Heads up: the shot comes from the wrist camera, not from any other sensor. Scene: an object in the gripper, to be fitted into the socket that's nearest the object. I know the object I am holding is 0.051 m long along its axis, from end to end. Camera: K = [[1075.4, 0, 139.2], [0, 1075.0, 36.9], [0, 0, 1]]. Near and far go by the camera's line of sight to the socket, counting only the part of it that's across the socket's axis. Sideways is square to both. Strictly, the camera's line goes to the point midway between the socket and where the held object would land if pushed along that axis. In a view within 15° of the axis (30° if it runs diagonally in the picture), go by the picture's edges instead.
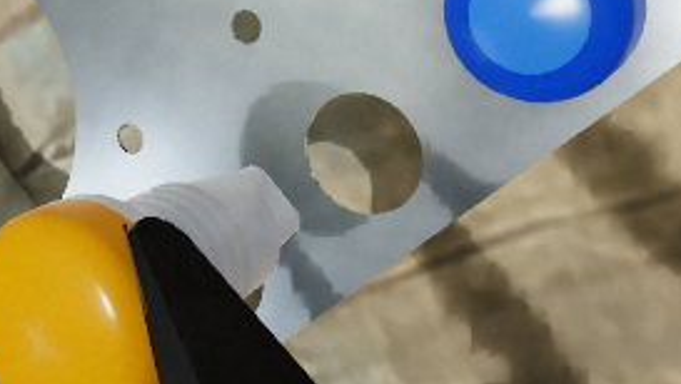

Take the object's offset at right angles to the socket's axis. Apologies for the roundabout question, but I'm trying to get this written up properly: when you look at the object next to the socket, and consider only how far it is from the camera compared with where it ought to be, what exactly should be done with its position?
Move it closer to the camera
